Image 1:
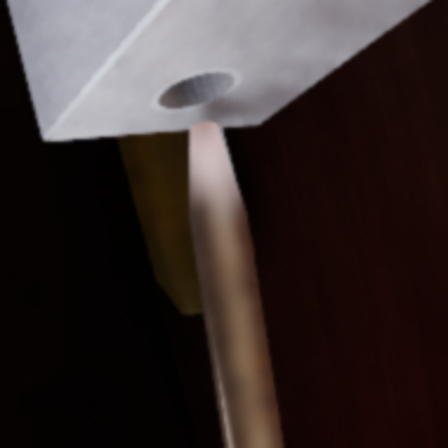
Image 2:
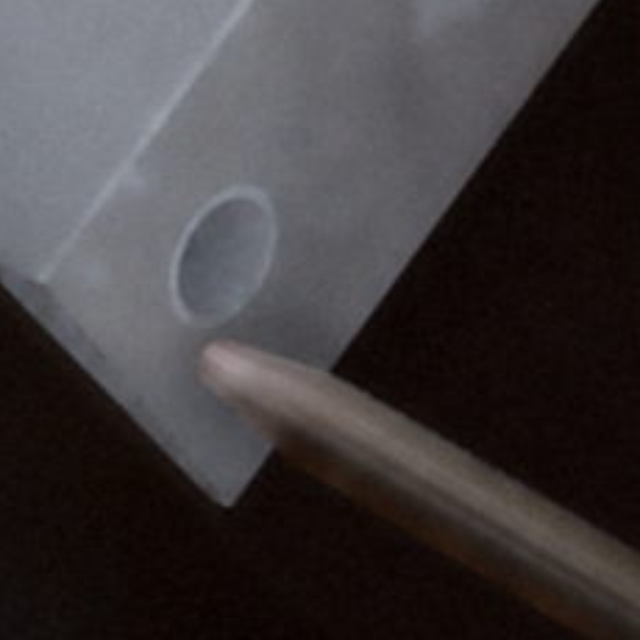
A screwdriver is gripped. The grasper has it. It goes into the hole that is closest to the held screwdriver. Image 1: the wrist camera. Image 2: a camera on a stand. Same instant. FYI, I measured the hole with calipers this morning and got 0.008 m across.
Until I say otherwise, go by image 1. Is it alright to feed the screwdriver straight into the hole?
No. Tilt the screwdriver's back end 8.4° right, pivoting on its leading end. Shift the screwdriver 6.3 mm toward the camera. Then guide it straight in.
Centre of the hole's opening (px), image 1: (196, 90)
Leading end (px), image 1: (203, 126)
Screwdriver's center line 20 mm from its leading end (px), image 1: (232, 309)
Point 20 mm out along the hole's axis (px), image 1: (257, 278)
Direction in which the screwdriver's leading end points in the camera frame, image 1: [-0.15, -0.98, 0.15]
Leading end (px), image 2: (217, 362)
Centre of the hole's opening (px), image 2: (223, 257)
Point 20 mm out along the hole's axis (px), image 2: (454, 374)
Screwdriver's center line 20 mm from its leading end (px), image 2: (415, 478)
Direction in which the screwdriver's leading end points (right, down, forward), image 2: [-0.59, -0.34, 0.73]
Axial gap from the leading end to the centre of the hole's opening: 1.7 mm
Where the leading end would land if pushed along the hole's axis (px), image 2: (197, 351)
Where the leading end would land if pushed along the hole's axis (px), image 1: (198, 112)
